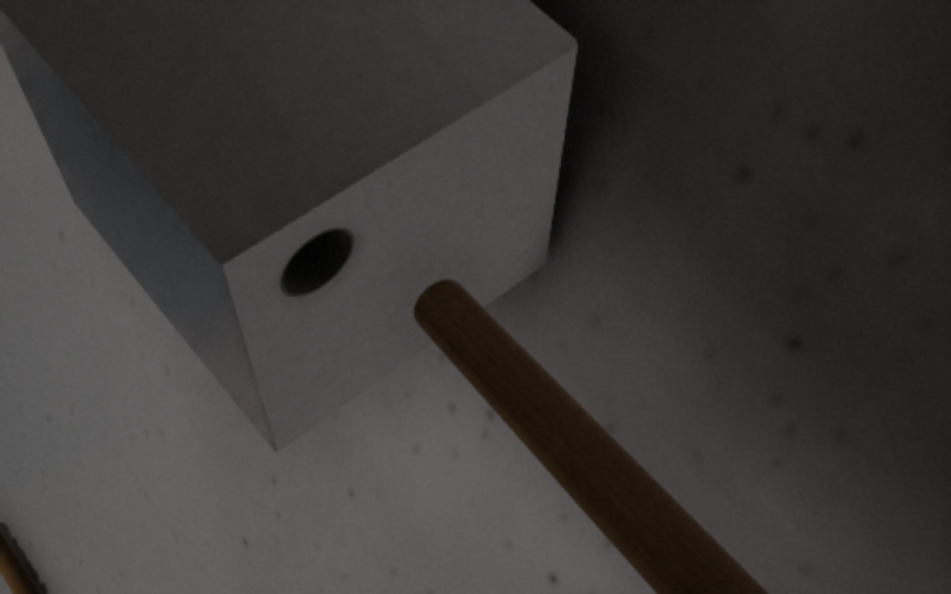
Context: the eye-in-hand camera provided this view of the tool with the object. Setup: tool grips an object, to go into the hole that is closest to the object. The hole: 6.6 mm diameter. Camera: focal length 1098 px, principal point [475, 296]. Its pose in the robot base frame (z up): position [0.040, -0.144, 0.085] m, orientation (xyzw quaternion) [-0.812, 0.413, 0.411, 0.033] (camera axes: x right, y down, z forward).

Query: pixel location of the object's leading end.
[430, 294]
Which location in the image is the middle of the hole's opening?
[317, 262]
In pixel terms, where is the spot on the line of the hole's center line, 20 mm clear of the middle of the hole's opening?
[480, 440]
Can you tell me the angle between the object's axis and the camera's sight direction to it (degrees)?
66
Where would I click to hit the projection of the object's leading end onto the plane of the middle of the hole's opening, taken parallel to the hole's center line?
[344, 205]
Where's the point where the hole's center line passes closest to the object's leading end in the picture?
[399, 351]
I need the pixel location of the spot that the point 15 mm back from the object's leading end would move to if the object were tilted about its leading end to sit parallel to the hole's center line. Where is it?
[570, 440]
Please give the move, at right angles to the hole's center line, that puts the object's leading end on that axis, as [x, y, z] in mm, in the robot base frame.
[-5.8, 0.0, 0.9]
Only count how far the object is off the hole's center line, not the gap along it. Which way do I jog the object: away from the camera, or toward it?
away
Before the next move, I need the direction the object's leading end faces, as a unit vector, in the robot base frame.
[0.02, 1.00, 0.00]
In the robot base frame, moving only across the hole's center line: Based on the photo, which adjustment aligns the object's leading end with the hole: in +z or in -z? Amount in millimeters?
0.9 mm +z
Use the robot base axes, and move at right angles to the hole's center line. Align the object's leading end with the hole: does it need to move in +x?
no
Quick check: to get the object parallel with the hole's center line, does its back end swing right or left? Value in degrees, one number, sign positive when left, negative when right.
-1
